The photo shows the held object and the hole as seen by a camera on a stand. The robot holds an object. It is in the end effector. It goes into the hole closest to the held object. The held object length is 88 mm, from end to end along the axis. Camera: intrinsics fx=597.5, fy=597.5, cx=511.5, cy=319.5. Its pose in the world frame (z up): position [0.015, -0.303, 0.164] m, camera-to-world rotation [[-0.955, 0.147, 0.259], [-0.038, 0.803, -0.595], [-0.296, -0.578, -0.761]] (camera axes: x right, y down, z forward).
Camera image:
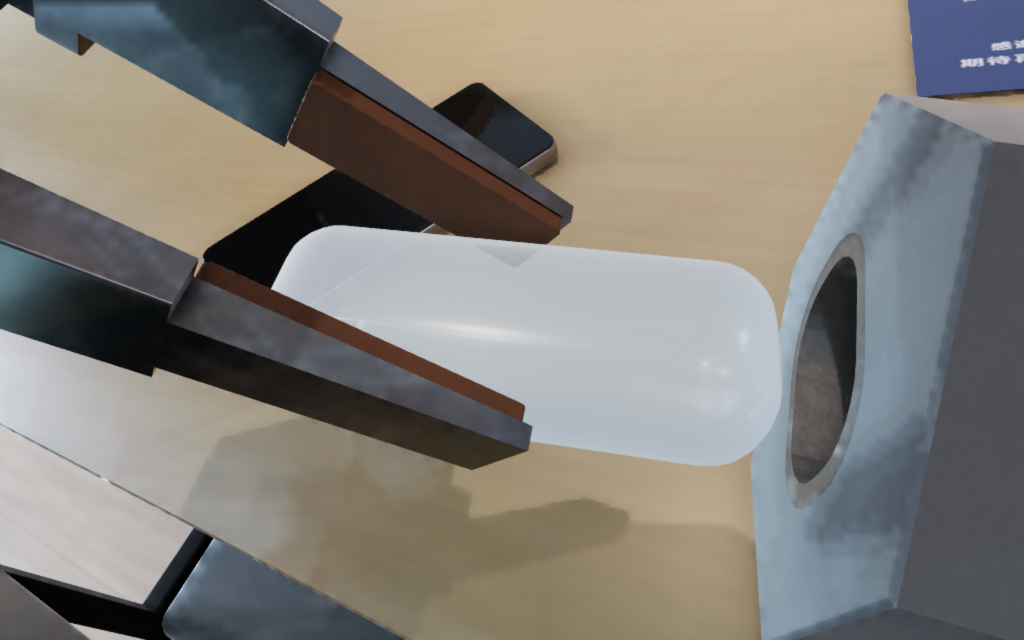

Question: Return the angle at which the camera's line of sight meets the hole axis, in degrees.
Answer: 75.6 degrees
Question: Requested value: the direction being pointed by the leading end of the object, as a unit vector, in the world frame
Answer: [-0.96, 0.15, -0.23]
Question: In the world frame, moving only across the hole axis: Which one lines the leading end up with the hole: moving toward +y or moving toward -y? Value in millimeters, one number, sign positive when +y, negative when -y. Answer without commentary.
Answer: 0
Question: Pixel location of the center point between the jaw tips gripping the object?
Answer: (521, 327)
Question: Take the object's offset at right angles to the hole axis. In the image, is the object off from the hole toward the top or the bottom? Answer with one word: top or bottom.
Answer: bottom
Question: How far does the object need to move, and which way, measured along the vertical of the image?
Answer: 2 mm toward the top
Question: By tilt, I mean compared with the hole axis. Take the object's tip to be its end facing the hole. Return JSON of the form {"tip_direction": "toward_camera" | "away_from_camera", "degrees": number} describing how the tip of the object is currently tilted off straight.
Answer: {"tip_direction": "away_from_camera", "degrees": 4.1}
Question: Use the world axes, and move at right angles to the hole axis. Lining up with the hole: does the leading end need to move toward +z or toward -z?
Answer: +z
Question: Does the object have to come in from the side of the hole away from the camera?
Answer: Yes
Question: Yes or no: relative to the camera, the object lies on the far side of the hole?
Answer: Yes
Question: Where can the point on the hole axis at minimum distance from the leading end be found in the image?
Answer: (779, 358)
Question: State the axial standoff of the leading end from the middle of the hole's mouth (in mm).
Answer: 6 mm
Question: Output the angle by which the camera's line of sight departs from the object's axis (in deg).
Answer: 75.2 degrees
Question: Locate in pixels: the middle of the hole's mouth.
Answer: (821, 367)
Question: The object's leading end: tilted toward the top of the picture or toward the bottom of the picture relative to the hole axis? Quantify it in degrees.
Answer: up, 5.9 degrees
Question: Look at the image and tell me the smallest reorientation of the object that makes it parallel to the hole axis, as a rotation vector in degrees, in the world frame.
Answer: [2, 0, -7]
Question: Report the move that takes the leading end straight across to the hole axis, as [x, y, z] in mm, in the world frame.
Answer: [-0.8, 0.0, 3.1]
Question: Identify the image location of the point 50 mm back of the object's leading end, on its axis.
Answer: (477, 334)
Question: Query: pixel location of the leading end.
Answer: (774, 369)
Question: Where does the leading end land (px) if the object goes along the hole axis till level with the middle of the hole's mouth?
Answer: (814, 378)
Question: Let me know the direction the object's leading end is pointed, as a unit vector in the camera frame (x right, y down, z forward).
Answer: [0.98, 0.11, -0.16]
